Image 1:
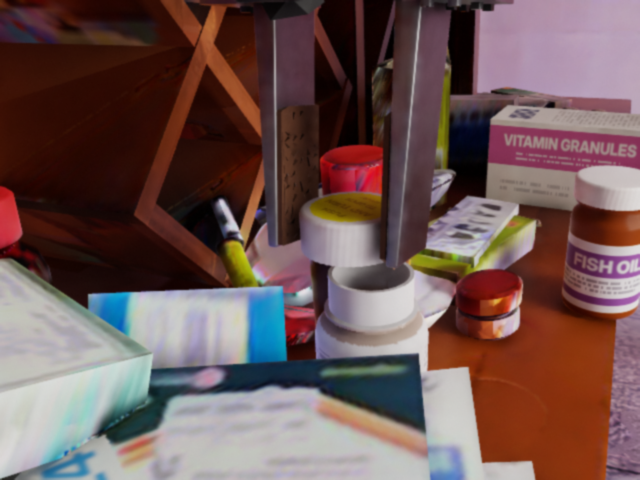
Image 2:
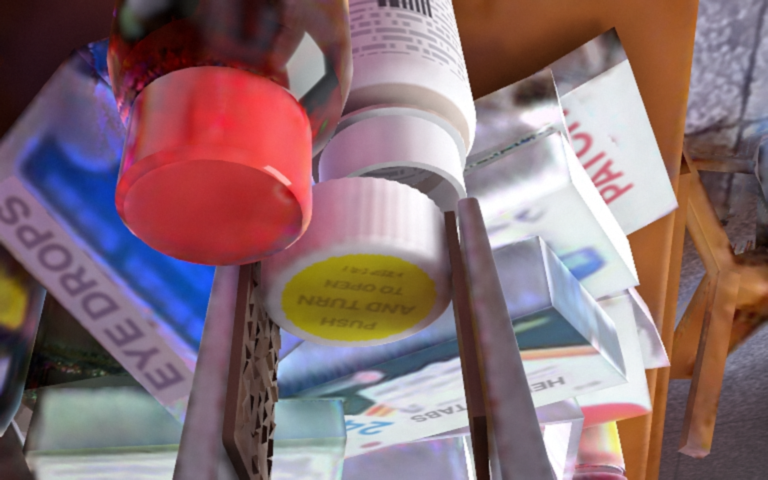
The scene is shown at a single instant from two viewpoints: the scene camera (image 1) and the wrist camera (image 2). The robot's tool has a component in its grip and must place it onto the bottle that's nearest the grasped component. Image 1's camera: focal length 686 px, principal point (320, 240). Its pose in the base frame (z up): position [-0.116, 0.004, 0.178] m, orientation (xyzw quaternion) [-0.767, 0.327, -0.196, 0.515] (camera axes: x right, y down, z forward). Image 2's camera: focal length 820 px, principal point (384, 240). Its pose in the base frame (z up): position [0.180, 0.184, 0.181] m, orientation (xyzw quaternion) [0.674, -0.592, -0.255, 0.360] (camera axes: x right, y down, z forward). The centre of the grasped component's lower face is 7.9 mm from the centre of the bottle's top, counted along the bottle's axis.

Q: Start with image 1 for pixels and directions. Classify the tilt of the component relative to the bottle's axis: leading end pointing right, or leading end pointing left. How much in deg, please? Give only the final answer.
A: 0°
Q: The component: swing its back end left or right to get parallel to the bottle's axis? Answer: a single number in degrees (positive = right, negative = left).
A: 0
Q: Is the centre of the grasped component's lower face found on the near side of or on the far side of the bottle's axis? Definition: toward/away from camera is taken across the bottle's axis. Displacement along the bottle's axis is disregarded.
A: Far side
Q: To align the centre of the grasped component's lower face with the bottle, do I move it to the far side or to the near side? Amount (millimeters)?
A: Near side, 6.1 mm
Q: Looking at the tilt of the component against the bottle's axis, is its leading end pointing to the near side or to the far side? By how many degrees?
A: Near side, 1°
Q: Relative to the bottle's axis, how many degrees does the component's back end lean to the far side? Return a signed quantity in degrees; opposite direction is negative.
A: +1
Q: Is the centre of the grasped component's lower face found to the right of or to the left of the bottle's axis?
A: Left
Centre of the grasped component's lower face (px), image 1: (352, 245)
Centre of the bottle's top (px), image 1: (370, 272)
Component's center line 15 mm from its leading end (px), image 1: (351, 206)
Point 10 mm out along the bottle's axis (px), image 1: (370, 247)
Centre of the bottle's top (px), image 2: (394, 211)
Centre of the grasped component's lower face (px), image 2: (355, 239)
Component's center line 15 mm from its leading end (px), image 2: (359, 300)
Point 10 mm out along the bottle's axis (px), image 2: (399, 249)
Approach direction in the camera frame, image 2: [-0.08, -0.79, 0.61]
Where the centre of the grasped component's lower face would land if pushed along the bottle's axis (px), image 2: (352, 209)
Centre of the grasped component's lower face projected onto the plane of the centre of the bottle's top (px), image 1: (352, 265)
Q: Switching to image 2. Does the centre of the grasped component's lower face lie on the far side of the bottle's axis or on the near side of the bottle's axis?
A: Near side
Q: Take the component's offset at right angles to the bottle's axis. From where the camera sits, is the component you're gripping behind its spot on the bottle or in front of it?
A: In front
